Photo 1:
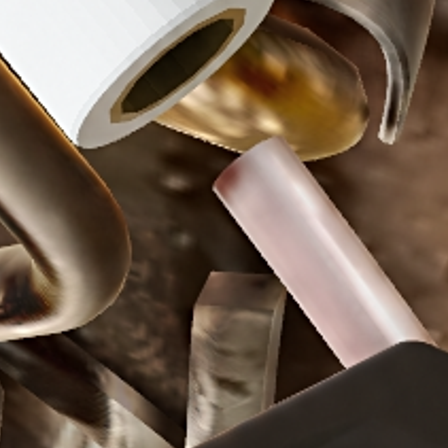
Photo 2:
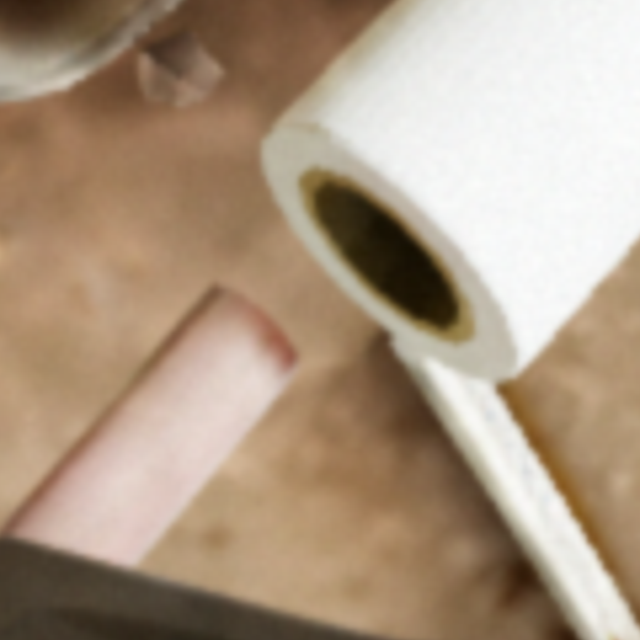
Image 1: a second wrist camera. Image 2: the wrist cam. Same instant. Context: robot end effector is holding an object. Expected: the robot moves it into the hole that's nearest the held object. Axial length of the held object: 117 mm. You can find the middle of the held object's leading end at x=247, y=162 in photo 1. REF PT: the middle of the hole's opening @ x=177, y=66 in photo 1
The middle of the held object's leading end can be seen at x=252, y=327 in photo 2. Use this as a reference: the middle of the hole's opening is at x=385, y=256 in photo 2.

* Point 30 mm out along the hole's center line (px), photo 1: x=389, y=329
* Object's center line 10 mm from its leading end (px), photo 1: x=312, y=250
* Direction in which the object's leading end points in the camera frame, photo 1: [-0.59, -0.80, 0.08]
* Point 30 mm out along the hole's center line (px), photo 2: x=74, y=589
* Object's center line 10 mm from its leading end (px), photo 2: x=155, y=441
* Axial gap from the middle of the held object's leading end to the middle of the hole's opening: 10.1 mm
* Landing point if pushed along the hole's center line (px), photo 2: x=353, y=222
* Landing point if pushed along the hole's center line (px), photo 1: x=178, y=76

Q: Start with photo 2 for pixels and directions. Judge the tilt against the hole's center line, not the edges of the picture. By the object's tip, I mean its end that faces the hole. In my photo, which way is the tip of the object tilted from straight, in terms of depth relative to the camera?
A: Away from the camera

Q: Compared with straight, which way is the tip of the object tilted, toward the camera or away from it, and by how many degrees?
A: Away from the camera, 3°

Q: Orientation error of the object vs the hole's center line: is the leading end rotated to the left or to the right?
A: Left

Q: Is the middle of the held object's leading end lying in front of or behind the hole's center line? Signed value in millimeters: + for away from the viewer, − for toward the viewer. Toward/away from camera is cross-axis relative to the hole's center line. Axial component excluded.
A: -0.2

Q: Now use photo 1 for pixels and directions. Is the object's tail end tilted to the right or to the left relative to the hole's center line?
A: Left

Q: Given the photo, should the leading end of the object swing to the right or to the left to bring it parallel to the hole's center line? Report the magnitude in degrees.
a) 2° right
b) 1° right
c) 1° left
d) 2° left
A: d

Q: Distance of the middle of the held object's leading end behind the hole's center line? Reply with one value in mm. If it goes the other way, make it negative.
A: +3.0

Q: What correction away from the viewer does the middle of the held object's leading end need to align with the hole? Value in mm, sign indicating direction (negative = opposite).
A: -3.0
